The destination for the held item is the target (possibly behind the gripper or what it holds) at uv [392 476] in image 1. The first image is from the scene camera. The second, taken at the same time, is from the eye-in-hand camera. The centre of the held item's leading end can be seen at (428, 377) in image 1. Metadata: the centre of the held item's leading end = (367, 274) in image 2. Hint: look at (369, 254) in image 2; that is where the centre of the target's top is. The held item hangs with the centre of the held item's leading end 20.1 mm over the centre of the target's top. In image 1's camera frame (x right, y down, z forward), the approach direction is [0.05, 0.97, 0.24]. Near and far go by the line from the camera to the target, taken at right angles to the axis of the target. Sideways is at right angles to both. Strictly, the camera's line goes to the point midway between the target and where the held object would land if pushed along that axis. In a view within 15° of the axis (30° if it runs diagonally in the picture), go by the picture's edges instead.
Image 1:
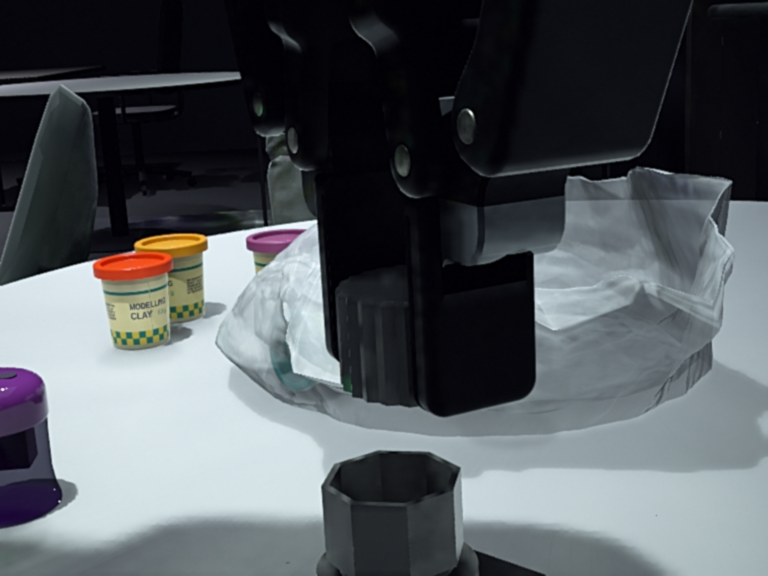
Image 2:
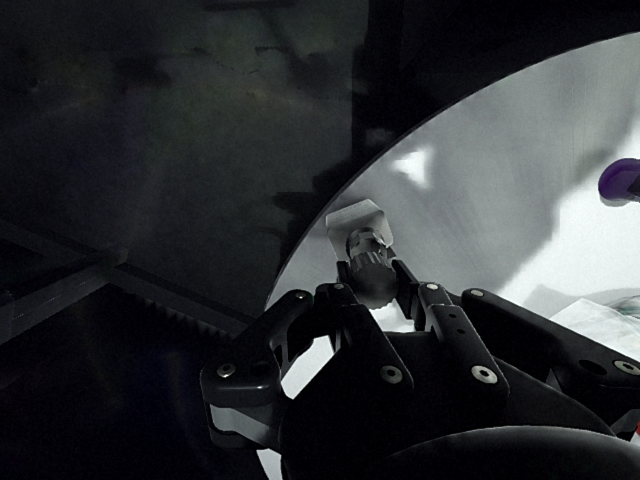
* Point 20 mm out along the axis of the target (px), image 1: (386, 378)
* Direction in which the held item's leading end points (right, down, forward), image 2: [-0.01, -0.30, 0.95]
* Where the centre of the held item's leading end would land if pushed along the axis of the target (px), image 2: (362, 262)
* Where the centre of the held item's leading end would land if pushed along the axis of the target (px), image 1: (432, 476)

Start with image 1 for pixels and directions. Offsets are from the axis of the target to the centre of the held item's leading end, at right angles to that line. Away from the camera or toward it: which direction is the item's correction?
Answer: Away from the camera.

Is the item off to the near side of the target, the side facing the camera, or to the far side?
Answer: near

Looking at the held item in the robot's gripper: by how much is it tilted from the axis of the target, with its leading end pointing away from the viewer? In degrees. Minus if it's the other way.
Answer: -1

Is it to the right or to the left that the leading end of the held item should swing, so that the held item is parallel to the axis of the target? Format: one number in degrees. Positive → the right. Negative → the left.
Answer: -1

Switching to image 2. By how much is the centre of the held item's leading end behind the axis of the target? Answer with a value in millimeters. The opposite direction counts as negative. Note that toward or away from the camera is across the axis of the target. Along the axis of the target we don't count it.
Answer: 3.9
